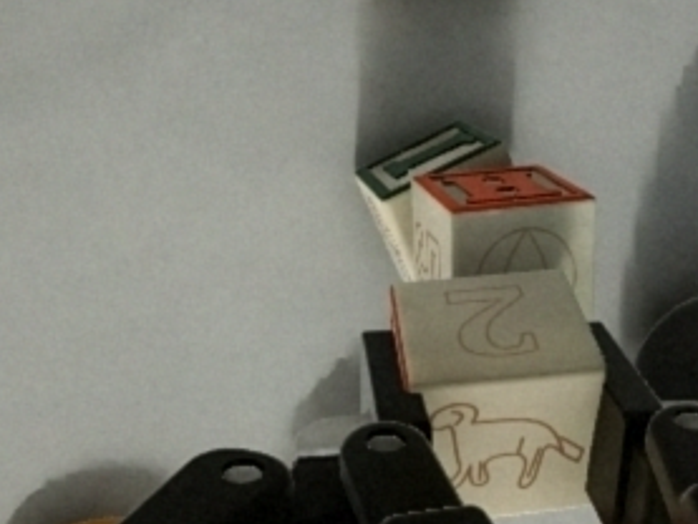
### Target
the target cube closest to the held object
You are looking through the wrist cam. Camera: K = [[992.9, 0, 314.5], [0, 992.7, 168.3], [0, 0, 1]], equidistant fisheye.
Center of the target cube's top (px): (526, 281)
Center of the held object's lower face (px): (476, 343)
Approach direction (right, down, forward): [-0.16, -0.20, 0.97]
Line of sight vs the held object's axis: 35°
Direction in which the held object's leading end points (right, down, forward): [-0.02, -0.40, 0.91]
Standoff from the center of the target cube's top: 8.9 mm
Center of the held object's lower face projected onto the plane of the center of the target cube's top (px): (461, 326)
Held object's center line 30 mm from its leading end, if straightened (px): (535, 414)
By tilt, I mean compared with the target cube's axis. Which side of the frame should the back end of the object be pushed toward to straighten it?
Right
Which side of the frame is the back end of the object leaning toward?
Left
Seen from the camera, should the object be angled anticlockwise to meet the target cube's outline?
No
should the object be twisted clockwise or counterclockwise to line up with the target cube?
clockwise
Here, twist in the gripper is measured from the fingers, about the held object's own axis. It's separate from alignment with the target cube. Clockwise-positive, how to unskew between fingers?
+3°
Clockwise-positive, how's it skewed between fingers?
-3°
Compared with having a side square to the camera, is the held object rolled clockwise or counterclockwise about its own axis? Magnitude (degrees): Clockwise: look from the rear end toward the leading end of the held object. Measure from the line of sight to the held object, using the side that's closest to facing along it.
Clockwise, 14°
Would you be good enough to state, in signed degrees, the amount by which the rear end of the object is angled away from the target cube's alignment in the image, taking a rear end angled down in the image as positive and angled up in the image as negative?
+12°
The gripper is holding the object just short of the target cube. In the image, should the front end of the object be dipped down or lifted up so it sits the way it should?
down
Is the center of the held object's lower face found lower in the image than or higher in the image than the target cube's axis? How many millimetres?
Lower, 8.0 mm
